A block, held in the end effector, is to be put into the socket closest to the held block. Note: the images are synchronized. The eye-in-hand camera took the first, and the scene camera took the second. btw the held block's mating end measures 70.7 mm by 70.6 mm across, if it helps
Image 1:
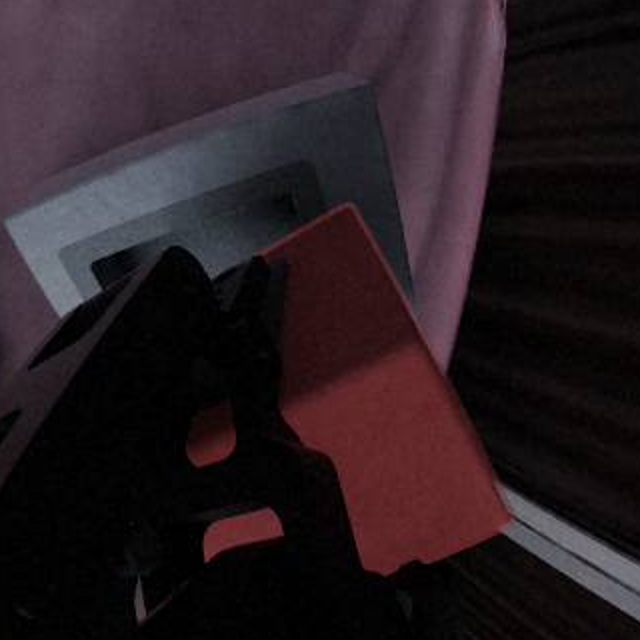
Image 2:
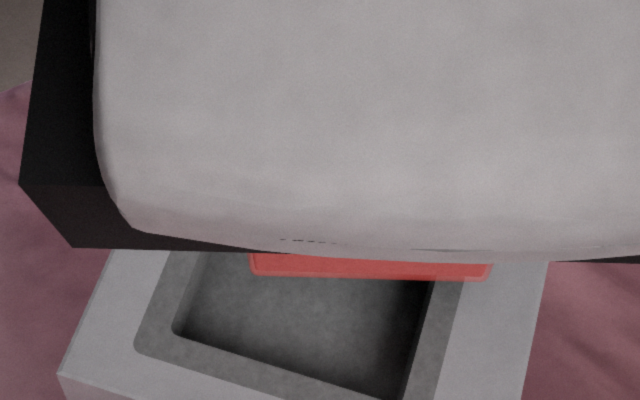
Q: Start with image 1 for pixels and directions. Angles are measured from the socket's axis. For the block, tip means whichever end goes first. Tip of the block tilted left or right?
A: Right

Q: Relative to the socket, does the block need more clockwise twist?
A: Yes.

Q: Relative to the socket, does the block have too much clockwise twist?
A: No.

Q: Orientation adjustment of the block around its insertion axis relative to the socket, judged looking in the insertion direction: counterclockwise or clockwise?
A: clockwise

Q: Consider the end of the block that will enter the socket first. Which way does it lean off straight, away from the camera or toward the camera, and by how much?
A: Away from the camera, 4°

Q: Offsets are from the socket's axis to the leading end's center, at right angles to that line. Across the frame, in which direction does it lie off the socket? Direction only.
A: right
